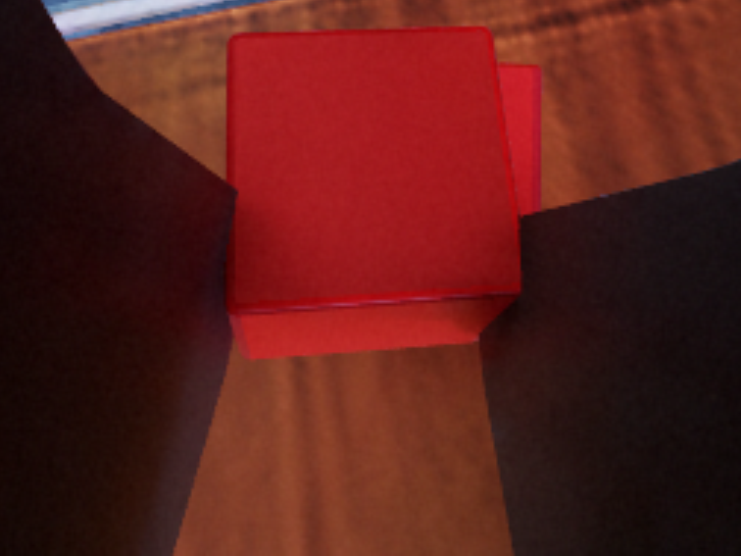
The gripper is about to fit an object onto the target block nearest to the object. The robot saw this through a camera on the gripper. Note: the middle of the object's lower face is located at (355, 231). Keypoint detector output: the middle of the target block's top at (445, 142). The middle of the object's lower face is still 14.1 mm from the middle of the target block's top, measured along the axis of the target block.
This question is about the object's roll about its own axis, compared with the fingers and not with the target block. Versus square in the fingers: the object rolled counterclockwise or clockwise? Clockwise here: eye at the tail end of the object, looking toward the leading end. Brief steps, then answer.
Across its leading end, its midline runs from (239, 238) to (467, 224)
Square in the fingers, that would run from (241, 220) to (467, 241)
So it's rolled about 9° counterclockwise
=> counterclockwise
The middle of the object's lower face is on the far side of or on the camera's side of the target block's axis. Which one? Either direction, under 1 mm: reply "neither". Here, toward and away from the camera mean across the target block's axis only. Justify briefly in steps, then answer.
Leading end at (355, 231), target block at (445, 142)
Gap along the axis ≈ 14.1 mm
Pushed straight on, it lands at (366, 263)
Its miss has a component of 102.7 px towards the camera
Scale that way ≈ 6.52 px/mm
Offset = 102.7 / 6.52 = 15.8 mm
=> camera's side
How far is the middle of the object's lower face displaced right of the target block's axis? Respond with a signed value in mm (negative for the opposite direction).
-14.7
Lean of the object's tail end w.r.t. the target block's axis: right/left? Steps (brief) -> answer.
Leading end at (355, 231)
20 mm back along its center line: (365, 182)
If it were straight, that would be at (334, 172)
The difference has a component of 28.2 px right
At about 9.03 px/mm, that's 28.2 / 9.03 = 3.1 mm
Its tail end leans asin(3.1 / 20) = 9° that way, so its leading end points left
=> right
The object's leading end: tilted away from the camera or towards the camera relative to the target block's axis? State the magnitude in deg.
away, 5°
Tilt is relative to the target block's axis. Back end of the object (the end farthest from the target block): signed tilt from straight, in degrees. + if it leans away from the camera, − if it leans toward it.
-5°
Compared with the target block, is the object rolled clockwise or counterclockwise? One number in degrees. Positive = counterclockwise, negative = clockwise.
10
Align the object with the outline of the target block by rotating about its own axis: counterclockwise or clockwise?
clockwise
